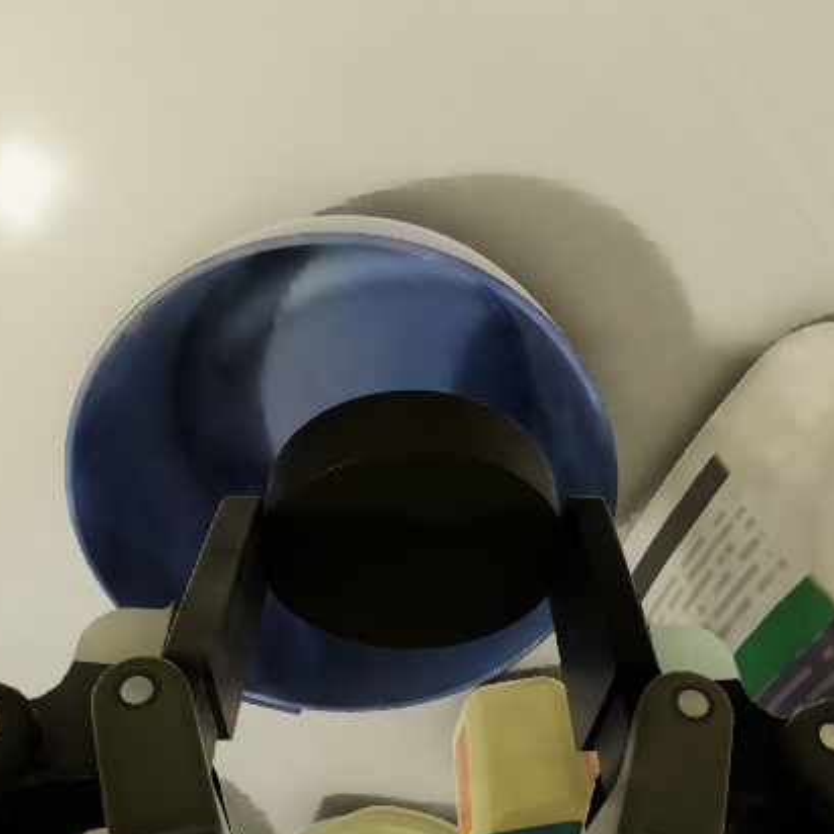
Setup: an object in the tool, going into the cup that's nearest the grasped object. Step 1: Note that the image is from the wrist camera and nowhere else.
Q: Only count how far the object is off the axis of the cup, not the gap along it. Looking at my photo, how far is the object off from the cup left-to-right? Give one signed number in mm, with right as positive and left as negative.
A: +13.5 mm
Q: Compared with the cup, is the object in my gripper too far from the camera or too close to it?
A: It's too close to the camera.
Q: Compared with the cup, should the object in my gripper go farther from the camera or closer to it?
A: It should go farther from the camera.
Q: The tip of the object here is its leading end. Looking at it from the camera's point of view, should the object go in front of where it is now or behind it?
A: behind
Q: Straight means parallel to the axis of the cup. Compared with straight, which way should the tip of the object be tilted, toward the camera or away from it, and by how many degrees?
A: Away from the camera, 14°
